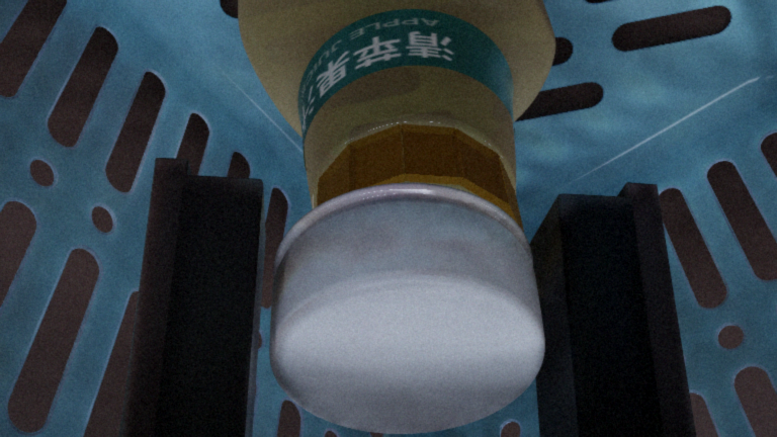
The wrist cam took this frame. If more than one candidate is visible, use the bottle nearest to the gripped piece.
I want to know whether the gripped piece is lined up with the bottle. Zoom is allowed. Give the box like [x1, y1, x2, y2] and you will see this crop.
[200, 37, 600, 437]
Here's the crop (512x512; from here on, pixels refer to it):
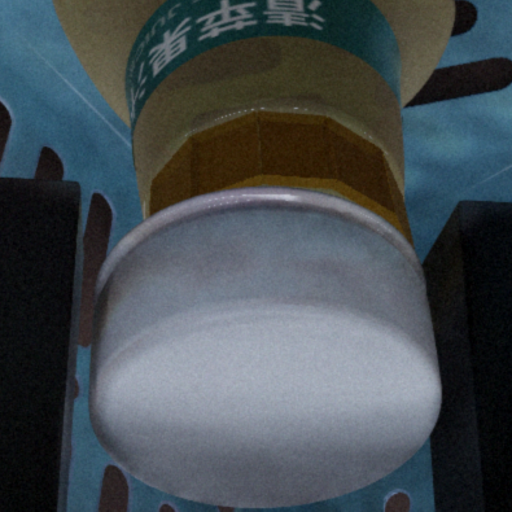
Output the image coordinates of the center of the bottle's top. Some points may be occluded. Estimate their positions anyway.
[279, 282]
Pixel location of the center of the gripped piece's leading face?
[259, 301]
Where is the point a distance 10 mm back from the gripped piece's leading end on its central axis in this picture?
[263, 370]
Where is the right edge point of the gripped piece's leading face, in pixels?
[425, 291]
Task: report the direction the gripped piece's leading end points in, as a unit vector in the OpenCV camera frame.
[-0.03, -0.72, 0.69]
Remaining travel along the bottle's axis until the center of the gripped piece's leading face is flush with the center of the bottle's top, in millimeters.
3.2 mm
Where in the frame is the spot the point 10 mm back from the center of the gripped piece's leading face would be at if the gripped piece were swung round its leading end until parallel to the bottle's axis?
[264, 364]
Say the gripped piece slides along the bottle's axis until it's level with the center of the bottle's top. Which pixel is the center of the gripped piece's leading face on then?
[258, 283]
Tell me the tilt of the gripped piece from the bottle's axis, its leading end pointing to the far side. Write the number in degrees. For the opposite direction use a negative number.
-6
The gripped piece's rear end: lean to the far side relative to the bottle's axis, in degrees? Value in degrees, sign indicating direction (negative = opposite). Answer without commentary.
6
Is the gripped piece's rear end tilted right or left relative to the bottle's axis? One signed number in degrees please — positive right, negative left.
-1
